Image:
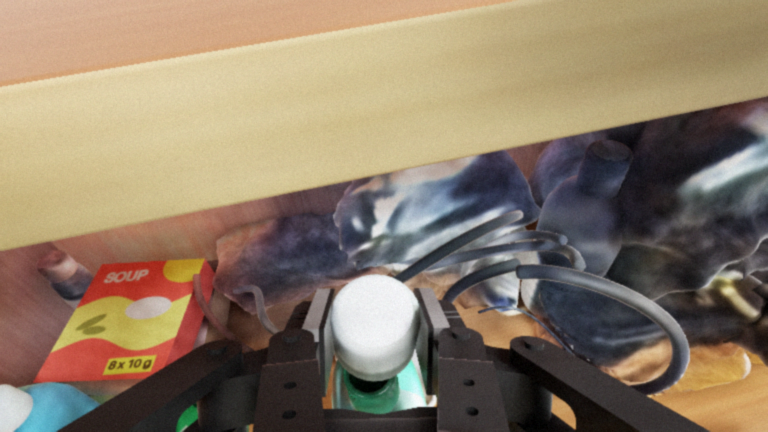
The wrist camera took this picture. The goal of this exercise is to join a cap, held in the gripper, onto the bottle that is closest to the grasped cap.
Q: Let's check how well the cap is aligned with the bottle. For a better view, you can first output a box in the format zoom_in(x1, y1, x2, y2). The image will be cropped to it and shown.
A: zoom_in(280, 252, 460, 432)
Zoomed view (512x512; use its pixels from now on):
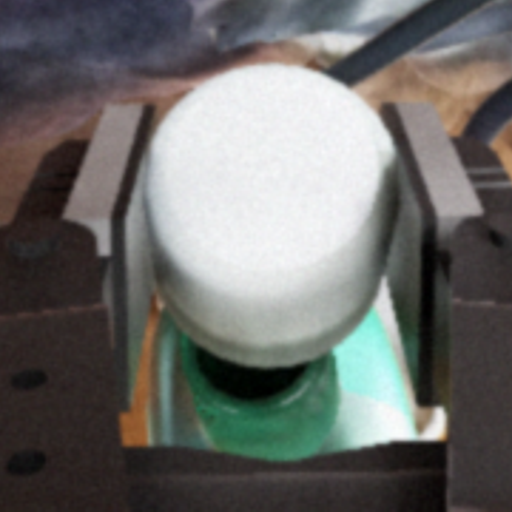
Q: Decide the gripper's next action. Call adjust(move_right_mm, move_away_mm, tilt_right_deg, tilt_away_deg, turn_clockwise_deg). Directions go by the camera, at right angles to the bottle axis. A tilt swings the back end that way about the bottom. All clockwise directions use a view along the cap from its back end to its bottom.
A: adjust(-4.8, -0.9, -5, 7, 0)
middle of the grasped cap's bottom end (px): [269, 248]
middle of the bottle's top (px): [254, 337]
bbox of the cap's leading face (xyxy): [153, 143, 385, 367]
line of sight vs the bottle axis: 25°
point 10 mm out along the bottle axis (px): [246, 306]
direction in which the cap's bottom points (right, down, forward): [-0.03, 0.63, 0.77]
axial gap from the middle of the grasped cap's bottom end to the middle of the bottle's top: 23 mm
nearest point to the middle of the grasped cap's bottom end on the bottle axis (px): [235, 262]
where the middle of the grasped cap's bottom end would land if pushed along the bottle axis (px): [284, 323]
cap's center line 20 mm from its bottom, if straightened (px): [253, 167]
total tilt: 8°
